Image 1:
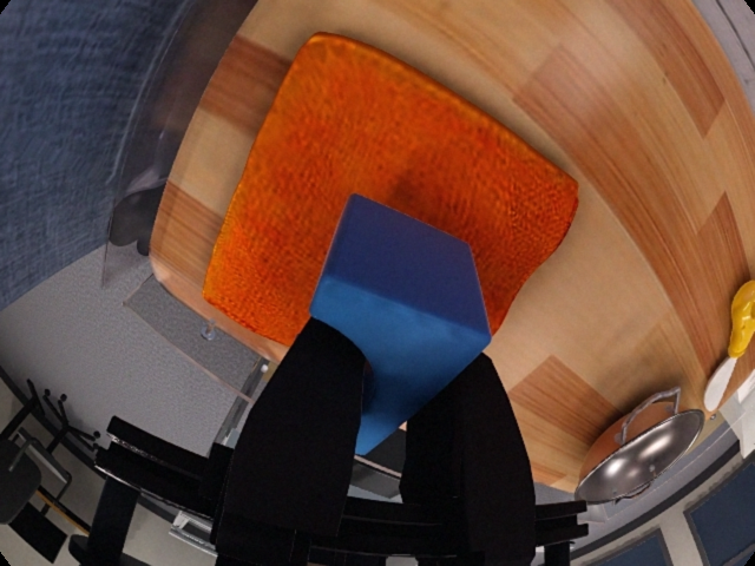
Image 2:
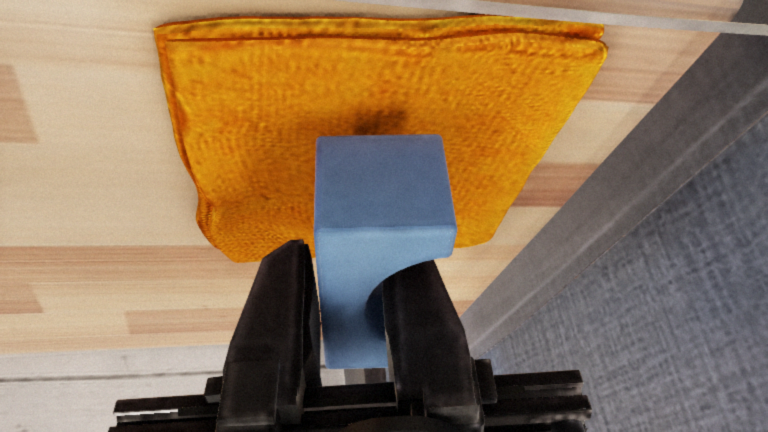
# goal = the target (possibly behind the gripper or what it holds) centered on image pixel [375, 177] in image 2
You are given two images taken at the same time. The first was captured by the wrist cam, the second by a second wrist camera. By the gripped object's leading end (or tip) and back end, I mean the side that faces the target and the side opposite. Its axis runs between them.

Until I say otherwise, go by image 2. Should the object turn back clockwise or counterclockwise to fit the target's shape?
clockwise
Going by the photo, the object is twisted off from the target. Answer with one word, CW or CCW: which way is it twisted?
CCW
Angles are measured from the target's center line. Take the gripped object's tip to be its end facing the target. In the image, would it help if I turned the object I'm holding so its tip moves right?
No
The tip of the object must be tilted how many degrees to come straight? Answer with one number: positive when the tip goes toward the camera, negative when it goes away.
+12°
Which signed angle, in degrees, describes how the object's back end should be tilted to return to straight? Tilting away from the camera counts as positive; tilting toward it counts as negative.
+12°
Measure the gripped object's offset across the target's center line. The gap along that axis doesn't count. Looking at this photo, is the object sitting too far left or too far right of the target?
It's sitting too far left.
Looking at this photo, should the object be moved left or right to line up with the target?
It should be moved right.
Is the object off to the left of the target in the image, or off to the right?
It's off to the left.
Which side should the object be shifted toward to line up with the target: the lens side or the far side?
the far side
